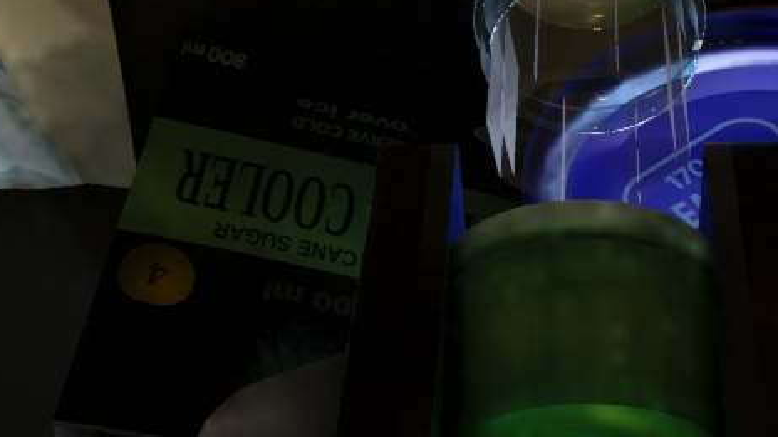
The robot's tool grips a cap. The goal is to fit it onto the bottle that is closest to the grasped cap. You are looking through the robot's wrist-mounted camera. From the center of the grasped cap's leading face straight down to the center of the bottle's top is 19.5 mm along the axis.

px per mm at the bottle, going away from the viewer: 7.3
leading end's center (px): (580, 278)
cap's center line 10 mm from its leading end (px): (582, 379)
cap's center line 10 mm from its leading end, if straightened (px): (580, 368)
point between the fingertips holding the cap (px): (580, 205)
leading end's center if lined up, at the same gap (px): (590, 291)
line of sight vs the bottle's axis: 43.5°
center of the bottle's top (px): (589, 141)
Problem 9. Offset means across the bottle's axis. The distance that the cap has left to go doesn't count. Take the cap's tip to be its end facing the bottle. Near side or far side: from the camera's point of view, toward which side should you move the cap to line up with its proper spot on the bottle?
Far side
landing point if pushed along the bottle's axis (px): (580, 129)
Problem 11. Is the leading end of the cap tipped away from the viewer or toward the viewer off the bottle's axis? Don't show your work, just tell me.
toward
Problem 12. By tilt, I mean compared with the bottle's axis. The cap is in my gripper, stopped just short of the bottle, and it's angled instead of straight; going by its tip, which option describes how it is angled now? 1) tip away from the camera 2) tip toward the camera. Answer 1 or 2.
2
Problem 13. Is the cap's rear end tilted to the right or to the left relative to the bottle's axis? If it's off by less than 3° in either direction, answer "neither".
neither
